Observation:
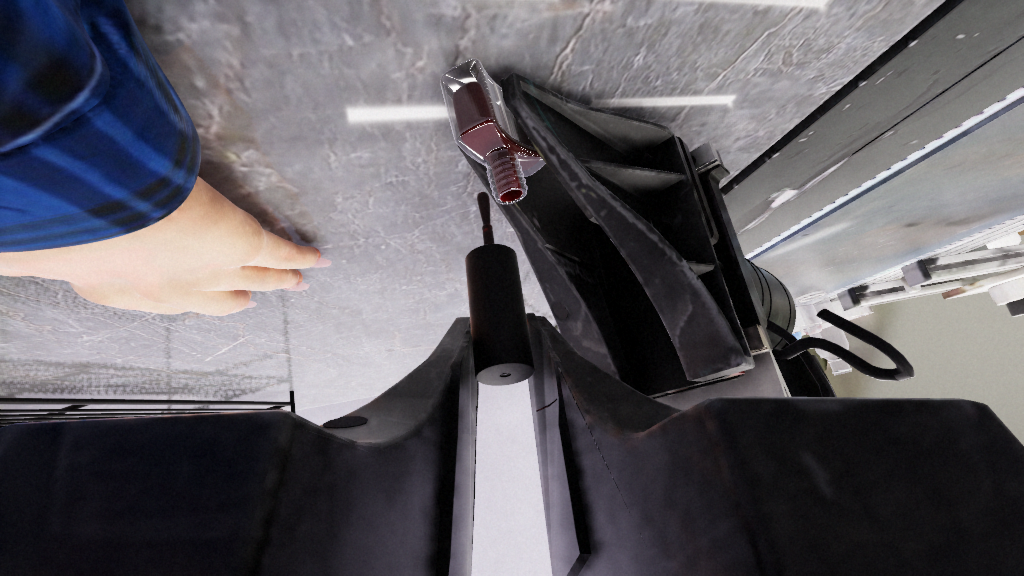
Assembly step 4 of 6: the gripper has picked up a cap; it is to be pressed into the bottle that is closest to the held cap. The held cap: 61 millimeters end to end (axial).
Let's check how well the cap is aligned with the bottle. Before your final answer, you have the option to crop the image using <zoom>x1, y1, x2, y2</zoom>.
<zoom>420, 140, 580, 300</zoom>
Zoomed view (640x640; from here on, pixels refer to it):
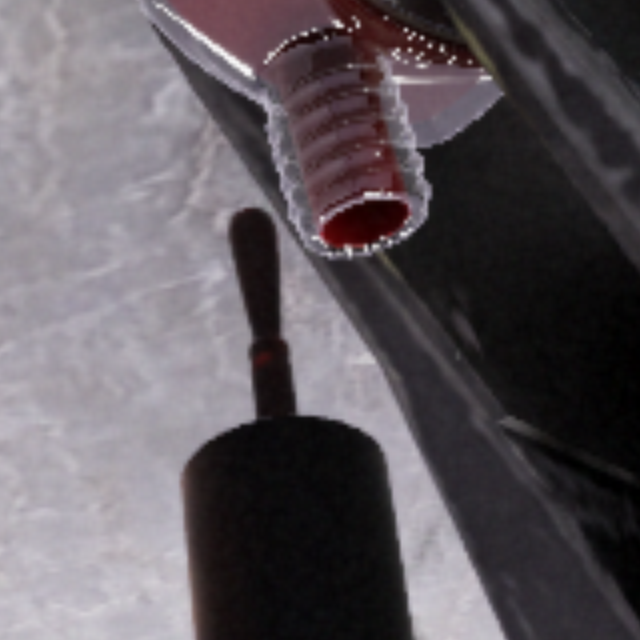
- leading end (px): (250, 218)
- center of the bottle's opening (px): (365, 223)
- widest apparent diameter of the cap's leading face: 49 px
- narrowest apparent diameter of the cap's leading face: 33 px
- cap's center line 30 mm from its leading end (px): (288, 535)
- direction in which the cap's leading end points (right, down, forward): [-0.12, -0.85, 0.52]
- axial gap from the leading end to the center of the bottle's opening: 1 mm
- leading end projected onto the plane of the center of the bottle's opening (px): (247, 204)
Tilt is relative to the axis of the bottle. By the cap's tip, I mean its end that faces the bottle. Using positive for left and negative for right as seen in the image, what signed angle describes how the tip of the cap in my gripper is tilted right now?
-4°
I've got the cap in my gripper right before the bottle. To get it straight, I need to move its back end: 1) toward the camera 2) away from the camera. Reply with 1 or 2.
2
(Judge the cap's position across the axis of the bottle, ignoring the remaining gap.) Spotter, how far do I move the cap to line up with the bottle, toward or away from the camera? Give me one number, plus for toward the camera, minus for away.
-8 mm
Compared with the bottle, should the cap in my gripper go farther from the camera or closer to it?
It should go farther from the camera.
